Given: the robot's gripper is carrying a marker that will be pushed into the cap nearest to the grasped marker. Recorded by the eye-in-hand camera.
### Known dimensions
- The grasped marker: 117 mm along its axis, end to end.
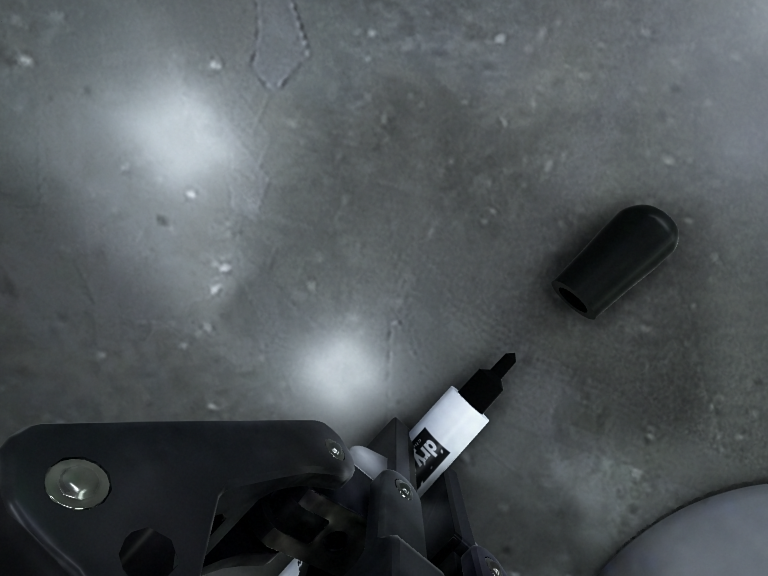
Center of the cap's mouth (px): [572, 299]
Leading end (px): [515, 352]
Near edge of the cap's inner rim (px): [576, 296]
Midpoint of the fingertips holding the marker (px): [403, 465]
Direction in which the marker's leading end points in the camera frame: [0.67, -0.74, -0.01]
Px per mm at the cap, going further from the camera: 0.9
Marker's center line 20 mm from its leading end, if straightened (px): [468, 397]

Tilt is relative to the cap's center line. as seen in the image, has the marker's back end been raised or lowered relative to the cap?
it's been lowered.

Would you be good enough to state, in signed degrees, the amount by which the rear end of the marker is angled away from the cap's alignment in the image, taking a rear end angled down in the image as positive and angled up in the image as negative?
+4°

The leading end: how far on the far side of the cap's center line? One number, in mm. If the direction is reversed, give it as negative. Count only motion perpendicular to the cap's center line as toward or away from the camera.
2

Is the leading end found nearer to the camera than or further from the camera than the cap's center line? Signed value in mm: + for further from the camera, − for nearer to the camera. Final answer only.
2
